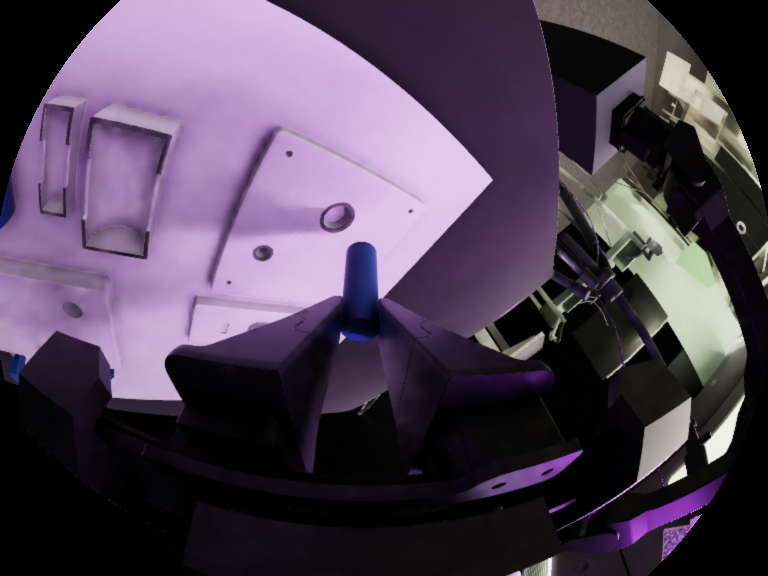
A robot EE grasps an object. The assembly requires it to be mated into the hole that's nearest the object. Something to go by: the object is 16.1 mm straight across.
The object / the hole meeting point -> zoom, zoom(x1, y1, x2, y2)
zoom(290, 140, 500, 350)
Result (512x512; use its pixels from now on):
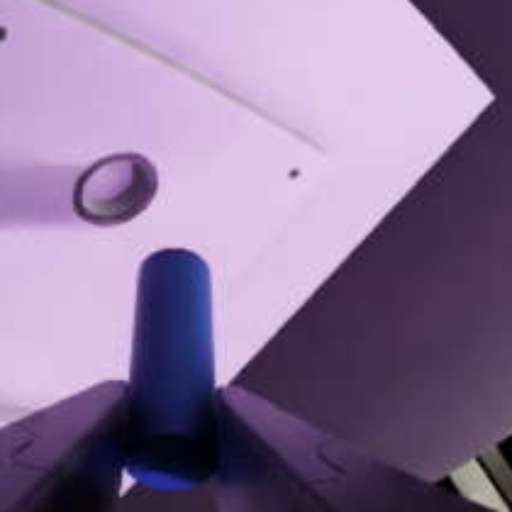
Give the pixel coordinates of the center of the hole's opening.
(116, 190)
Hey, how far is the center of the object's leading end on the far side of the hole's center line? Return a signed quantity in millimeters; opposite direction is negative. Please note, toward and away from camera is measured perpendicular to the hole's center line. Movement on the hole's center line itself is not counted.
4.1
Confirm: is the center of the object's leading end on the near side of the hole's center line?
no
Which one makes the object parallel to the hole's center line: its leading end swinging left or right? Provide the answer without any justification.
left
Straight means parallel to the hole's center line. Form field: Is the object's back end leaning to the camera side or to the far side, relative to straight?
The back end leans 14.7° to the camera side.
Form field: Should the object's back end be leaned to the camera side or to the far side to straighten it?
The back end should be leaned 14.7° to the far side.
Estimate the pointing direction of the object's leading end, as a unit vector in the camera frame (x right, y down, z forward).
[-0.04, -0.72, 0.69]
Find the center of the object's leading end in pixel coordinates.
(174, 276)
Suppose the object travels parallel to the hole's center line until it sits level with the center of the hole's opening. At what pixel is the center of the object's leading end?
(131, 196)
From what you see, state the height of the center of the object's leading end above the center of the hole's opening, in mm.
29.4 mm
